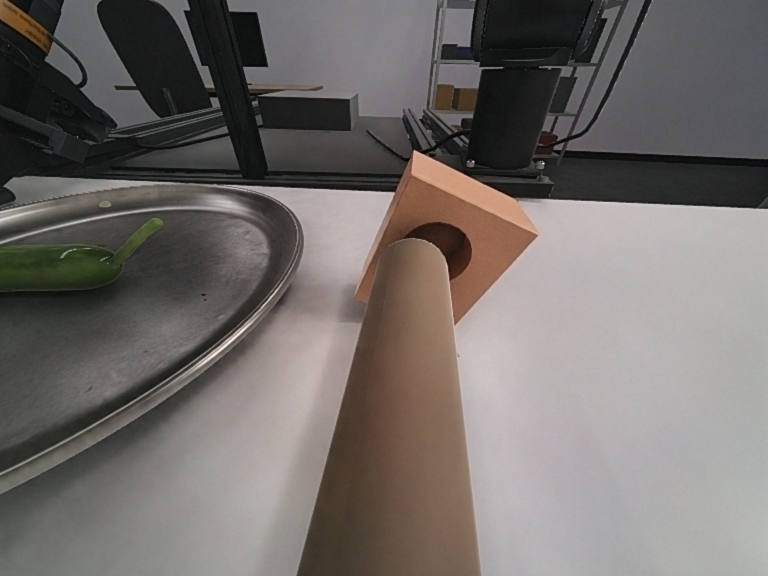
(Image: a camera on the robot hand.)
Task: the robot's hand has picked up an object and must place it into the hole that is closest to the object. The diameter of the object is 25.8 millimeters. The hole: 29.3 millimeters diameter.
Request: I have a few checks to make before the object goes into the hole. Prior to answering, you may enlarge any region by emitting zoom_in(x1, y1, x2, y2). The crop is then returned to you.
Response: zoom_in(220, 170, 600, 550)
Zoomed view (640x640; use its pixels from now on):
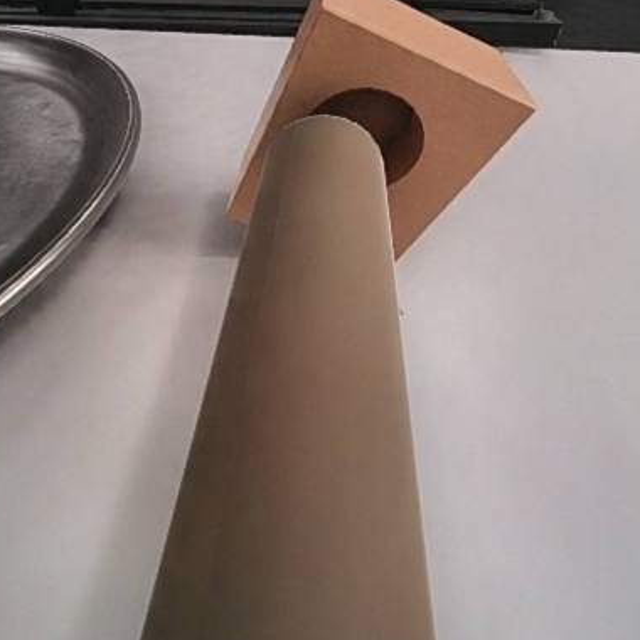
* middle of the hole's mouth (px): (360, 144)
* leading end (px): (323, 161)
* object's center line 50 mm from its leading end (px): (308, 364)
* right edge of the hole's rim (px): (424, 143)
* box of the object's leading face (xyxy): [268, 111, 380, 204]
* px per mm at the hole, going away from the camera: 3.5
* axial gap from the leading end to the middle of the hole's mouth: 9 mm
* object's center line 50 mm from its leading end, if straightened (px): (312, 367)
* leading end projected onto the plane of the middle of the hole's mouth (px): (324, 140)
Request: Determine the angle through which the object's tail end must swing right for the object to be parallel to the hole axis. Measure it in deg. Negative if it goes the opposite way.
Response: +1
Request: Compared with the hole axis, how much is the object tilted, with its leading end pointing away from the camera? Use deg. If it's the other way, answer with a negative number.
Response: +1
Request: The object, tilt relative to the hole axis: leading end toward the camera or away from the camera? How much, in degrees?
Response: away, 1 deg
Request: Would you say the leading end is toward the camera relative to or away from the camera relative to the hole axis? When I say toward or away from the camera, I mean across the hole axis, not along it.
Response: toward
